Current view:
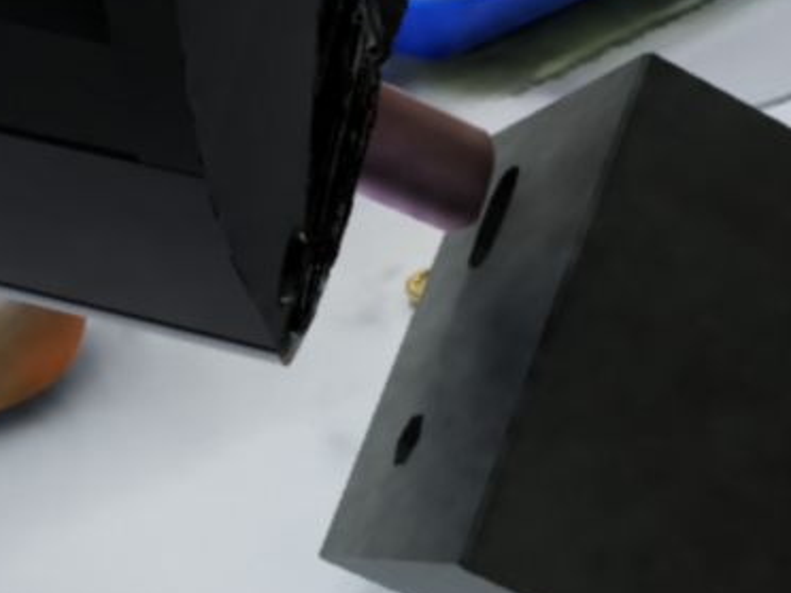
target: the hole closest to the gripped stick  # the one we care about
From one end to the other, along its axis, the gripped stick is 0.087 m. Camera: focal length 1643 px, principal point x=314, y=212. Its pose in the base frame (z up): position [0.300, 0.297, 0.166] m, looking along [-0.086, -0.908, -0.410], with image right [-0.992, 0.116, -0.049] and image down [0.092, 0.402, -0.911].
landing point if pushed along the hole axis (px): x=504, y=199

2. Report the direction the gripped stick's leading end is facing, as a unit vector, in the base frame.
[-0.85, -0.07, -0.52]

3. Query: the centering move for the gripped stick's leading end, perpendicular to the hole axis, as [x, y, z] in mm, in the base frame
[1.2, -0.1, -2.0]
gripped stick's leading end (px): x=480, y=187

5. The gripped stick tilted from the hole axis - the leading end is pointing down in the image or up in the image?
up

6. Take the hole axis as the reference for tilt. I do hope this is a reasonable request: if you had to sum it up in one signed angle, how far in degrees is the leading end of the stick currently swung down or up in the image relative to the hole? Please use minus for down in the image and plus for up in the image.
+3°
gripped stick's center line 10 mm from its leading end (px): x=402, y=152
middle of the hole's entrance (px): x=493, y=217
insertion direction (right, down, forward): [0.88, 0.43, 0.21]

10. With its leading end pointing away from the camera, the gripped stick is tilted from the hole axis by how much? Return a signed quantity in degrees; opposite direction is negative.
+9
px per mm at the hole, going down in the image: 9.2
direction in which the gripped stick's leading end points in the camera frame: [0.86, 0.37, 0.35]
